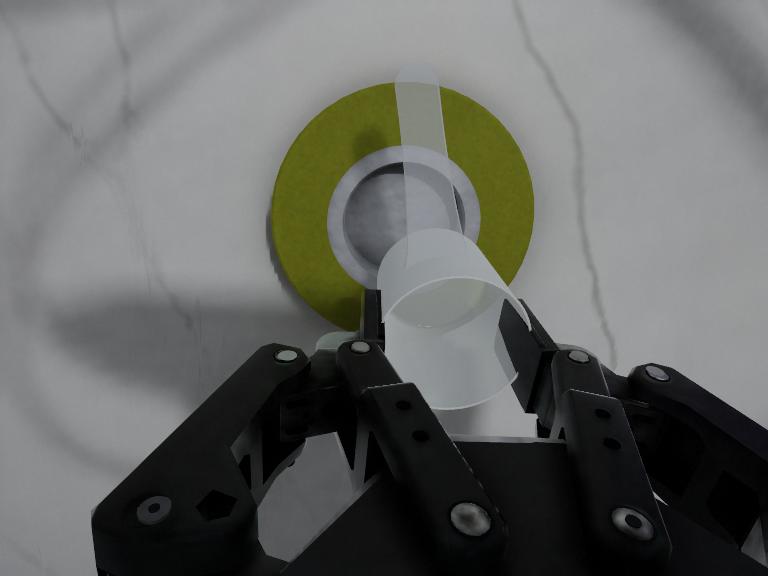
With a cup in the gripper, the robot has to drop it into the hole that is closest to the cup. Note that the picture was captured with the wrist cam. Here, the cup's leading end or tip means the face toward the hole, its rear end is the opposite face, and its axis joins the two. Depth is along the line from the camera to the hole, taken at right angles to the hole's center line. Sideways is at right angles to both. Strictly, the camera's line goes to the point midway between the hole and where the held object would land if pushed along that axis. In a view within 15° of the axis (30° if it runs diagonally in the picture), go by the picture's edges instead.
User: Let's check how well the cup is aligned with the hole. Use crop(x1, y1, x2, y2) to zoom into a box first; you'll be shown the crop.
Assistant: crop(250, 90, 580, 420)
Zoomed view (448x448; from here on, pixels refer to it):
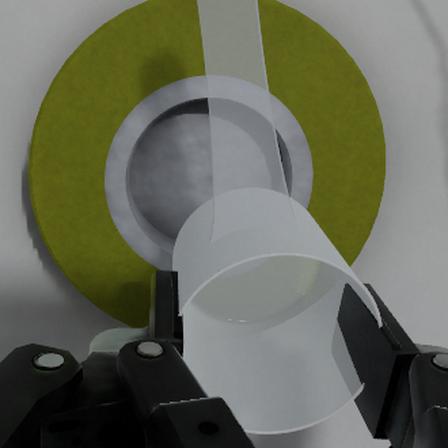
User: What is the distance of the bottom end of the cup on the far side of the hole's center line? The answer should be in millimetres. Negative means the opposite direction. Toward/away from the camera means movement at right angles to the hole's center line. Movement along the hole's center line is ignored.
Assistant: 21.3
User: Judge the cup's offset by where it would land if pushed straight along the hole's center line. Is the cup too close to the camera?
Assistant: No.
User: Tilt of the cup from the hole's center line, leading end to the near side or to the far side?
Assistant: near side
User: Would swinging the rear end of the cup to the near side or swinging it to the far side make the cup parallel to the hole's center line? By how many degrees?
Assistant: 3.6° to the near side
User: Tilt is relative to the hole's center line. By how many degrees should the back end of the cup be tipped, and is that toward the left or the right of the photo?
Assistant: 2.0°, toward the right.
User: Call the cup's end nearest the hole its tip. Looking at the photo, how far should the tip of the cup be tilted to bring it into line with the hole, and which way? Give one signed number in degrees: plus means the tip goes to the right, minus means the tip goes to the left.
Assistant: -2.0°
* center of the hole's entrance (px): (209, 183)
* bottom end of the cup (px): (247, 257)
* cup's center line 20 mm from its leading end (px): (257, 290)
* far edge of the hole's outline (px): (237, 255)
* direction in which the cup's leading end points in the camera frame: [-0.04, -0.43, 0.90]
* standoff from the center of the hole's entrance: 12.0 mm
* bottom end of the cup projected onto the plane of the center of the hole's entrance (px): (241, 243)
